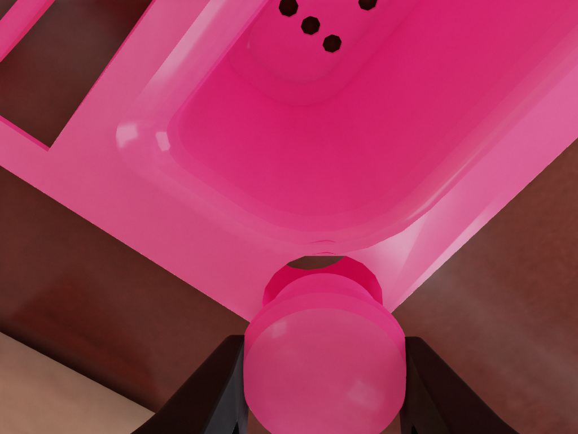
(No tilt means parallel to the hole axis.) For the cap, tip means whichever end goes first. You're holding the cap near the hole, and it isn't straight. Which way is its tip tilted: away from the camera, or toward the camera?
away
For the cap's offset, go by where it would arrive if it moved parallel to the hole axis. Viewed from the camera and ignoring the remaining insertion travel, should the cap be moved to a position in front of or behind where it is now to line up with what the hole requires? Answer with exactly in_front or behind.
in_front
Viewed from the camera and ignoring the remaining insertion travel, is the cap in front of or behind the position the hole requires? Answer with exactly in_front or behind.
behind
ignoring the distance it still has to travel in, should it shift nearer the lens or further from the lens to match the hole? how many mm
nearer the lens, 1.7 mm
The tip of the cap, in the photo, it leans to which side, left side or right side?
right
